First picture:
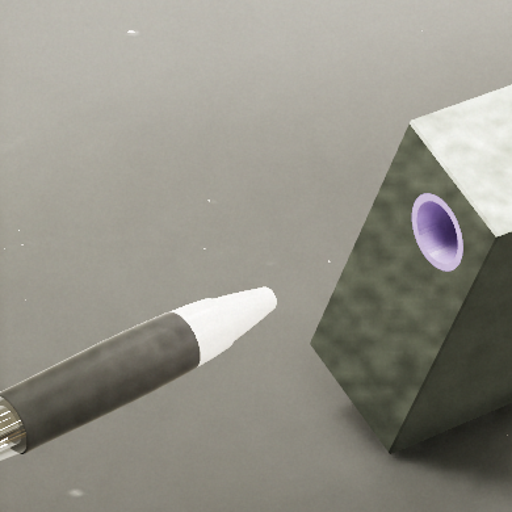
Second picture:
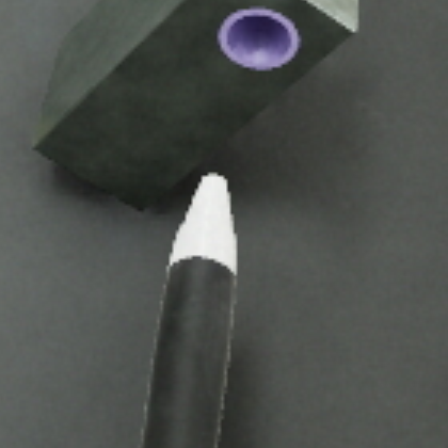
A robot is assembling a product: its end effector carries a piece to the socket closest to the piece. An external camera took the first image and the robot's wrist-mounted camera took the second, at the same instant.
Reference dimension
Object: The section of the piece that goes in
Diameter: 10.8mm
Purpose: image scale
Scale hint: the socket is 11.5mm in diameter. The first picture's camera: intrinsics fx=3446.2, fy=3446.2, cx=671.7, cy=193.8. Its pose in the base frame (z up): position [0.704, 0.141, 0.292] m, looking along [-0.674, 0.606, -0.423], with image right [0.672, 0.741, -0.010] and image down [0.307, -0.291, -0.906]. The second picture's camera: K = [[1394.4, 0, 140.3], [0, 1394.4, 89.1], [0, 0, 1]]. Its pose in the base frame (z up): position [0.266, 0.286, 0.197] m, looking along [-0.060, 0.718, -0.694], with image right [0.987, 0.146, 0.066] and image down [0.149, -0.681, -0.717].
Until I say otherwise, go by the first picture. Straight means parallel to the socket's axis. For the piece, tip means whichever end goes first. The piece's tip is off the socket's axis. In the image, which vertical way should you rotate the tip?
Down
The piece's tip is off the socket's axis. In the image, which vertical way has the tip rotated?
Up
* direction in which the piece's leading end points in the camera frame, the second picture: [0.14, -0.74, 0.66]
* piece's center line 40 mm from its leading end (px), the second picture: (185, 398)
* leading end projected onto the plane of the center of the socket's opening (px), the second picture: (234, 47)
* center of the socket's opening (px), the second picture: (258, 39)
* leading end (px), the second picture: (214, 181)
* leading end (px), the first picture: (270, 297)
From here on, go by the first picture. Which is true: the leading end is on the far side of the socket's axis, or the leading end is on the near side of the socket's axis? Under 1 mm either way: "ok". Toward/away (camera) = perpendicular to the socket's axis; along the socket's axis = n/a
far side
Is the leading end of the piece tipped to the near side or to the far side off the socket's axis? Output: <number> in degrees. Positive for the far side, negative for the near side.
-2
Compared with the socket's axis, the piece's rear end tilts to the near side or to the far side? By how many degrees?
far side, 2 degrees
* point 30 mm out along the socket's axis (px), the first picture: (299, 284)
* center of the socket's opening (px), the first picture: (437, 232)
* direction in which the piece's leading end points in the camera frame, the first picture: [0.73, -0.37, 0.58]
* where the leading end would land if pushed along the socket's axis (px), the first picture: (423, 239)
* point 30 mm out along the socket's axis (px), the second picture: (243, 159)
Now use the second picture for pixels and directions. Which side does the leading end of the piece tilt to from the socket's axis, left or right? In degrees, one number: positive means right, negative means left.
-1
